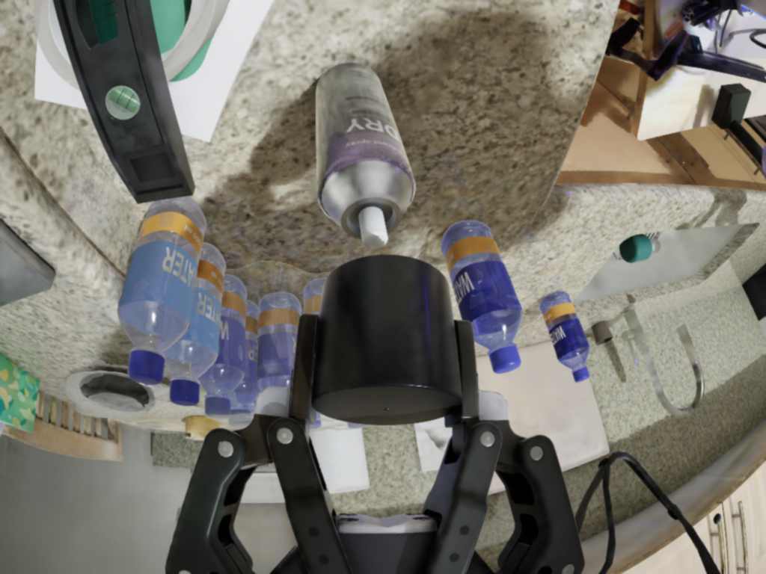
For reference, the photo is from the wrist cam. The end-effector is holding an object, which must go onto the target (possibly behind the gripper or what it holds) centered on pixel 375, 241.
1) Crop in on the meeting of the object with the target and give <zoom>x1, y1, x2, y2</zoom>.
<zoom>280, 210, 500, 430</zoom>
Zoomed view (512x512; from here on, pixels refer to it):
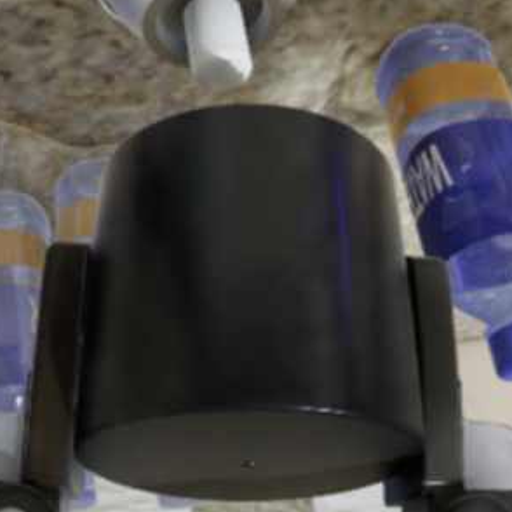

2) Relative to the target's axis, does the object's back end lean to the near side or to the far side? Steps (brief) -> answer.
If it were straight, the object would be seen about 61° from end-on
It's seen about 56° from end-on
Its back end leans 61 - 56 = 5° to the near side, so its leading end points to the far side
Final answer: near side

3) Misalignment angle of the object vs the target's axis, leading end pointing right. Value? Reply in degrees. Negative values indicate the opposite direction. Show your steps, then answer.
Leading end at [247, 200]
30 mm back along its center line: [248, 361]
If it were straight, that would be at [276, 364]
The difference has a component of 26.8 px left
At about 6.43 px/mm, that's 26.8 / 6.43 = 4.2 mm
Its back end leans asin(4.2 / 30) = 8° that way, so its leading end points right
Final answer: 8

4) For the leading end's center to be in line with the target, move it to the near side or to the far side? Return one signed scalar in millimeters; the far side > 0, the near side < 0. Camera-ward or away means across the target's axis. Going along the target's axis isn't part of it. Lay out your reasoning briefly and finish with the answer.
Leading end at [247, 200], target at [223, 74]
Gap along the axis ≈ 30.2 mm
Pushed straight on, it lands at [223, 66]
Its miss has a component of 8.0 px to the near side
Scale that way ≈ 3.2 px/mm
Offset = 8.0 / 3.2 = 2.5 mm
Final answer: 2.5

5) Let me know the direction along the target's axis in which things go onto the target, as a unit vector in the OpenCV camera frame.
[-0.15, -0.85, 0.51]

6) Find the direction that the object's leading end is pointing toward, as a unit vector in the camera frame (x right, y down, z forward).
[0.00, -0.81, 0.58]

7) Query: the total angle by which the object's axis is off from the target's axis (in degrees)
9°
